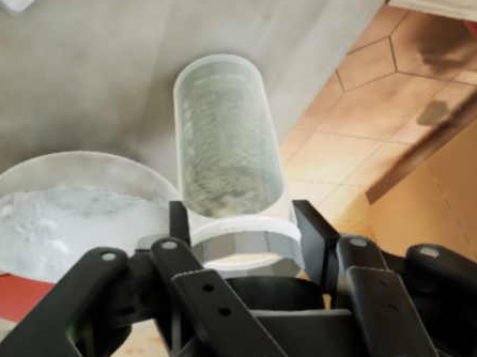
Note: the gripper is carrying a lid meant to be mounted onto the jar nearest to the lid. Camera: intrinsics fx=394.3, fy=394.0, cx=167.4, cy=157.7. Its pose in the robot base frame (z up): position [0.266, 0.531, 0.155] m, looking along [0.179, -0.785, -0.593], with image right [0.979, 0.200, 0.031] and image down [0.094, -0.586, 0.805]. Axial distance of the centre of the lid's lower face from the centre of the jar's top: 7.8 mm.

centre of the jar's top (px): [244, 275]
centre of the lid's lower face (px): [249, 295]
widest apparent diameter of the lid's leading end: 140 px
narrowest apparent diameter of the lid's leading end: 35 px
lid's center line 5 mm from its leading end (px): [251, 309]
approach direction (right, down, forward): [-0.03, -0.80, 0.59]
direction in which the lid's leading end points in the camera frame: [-0.01, -0.84, 0.55]

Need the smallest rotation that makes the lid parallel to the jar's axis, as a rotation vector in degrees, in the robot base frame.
[-3, 0, 0]

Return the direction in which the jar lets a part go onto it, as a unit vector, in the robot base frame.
[0.00, 0.00, -1.00]

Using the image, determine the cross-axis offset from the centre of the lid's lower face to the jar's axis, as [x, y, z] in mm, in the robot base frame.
[-0.5, -0.8, 0.0]

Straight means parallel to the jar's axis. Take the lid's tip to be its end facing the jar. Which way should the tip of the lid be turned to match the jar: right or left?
Left

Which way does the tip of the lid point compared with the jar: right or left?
Right

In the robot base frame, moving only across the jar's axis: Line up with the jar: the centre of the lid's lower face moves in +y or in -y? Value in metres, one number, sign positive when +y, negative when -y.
-0.001

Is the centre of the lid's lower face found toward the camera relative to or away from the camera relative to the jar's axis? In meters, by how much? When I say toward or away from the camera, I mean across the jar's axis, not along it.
toward, 0.001 m

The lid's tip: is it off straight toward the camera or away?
Toward, by 3°.

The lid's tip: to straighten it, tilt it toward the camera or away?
Away, by 3°.
